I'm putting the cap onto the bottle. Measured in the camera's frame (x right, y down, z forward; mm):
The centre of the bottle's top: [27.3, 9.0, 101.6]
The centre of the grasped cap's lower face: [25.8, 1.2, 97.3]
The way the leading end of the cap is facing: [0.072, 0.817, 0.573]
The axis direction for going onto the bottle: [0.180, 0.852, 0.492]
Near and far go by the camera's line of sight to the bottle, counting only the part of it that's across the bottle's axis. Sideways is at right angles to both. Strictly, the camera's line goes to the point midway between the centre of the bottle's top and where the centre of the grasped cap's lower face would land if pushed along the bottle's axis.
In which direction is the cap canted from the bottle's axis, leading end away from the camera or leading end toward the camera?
away

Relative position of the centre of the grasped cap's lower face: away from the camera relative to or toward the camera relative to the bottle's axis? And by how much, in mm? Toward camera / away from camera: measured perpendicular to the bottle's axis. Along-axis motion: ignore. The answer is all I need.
away, 0.2 mm

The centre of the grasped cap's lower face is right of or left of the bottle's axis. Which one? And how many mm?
right, 0.1 mm

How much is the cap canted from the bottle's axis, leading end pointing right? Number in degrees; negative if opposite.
-7
